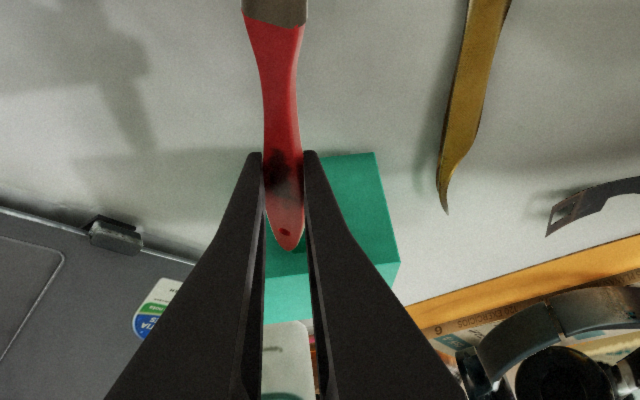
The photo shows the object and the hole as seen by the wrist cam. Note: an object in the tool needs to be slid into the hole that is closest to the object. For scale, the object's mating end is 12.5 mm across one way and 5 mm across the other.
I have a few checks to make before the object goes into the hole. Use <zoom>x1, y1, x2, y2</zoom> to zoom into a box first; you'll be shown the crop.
<zoom>210, 160, 350, 300</zoom>
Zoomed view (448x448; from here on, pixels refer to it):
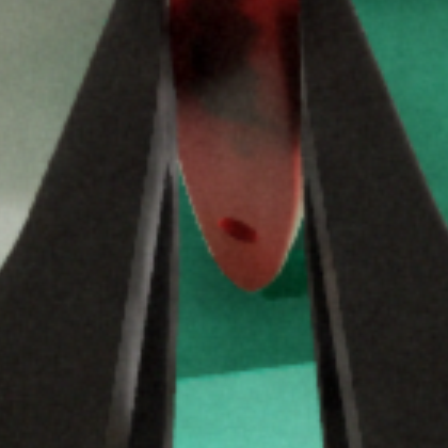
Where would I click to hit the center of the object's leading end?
[252, 273]
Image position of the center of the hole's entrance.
[317, 270]
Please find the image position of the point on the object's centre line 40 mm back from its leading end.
[239, 69]
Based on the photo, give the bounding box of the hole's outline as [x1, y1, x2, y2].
[254, 240, 381, 301]
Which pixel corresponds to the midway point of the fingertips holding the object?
[234, 11]
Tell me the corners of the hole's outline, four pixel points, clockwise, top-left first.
[254, 254], [373, 240], [381, 286], [260, 301]
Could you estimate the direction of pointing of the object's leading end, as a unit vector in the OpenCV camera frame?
[-0.02, 0.51, 0.86]
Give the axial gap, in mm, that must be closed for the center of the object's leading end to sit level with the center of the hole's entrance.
2.1 mm
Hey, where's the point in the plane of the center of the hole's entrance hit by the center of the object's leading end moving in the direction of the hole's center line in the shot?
[253, 281]
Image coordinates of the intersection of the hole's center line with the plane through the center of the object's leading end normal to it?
[317, 262]
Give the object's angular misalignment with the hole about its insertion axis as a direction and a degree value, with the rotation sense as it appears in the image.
clockwise 29 deg
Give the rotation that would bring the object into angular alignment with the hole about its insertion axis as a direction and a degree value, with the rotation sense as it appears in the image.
anticlockwise 29 deg
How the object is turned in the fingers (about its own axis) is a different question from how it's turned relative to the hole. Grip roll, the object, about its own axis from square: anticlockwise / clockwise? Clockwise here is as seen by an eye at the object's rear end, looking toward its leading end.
Clockwise
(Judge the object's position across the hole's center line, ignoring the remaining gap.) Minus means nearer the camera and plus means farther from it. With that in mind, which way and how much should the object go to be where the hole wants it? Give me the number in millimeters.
+0.9 mm
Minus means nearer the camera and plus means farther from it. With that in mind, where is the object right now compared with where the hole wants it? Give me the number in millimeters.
-0.9 mm
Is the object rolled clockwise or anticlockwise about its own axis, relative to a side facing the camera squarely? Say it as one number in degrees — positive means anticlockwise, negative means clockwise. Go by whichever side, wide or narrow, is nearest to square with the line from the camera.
-26
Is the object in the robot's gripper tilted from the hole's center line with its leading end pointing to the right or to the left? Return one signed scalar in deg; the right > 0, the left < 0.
-1
